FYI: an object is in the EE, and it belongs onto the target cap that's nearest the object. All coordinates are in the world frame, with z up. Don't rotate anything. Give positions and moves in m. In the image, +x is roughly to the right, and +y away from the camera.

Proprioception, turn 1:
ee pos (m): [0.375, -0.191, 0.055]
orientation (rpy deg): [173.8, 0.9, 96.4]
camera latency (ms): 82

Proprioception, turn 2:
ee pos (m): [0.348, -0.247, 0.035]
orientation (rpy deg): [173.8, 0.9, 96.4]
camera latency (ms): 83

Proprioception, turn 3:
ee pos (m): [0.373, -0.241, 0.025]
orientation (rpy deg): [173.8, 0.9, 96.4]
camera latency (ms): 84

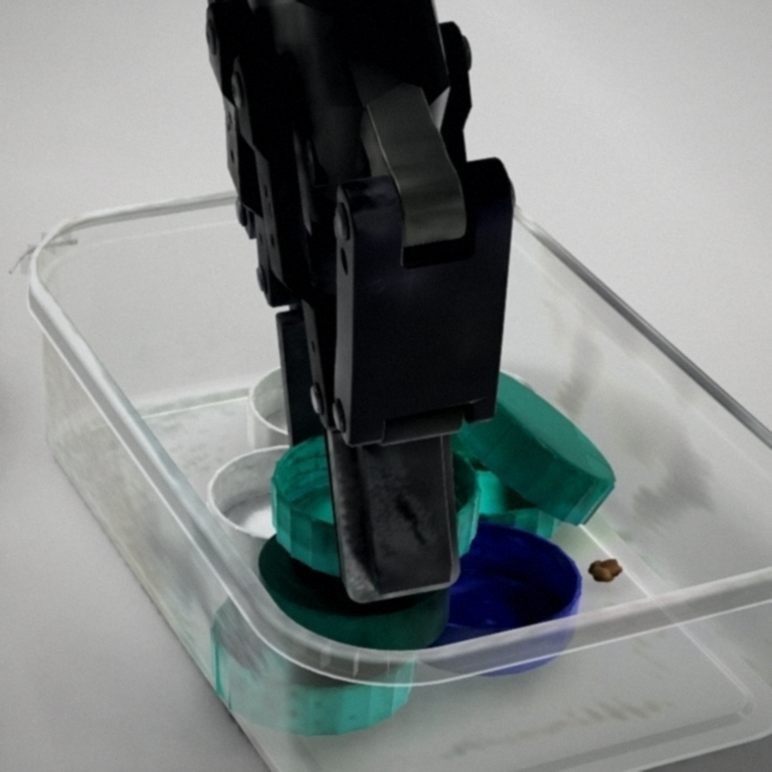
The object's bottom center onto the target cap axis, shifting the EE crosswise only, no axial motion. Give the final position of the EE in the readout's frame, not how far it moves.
[0.369, -0.245, 0.025]

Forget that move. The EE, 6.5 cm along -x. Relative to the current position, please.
[-0.065, 0.000, 0.000]
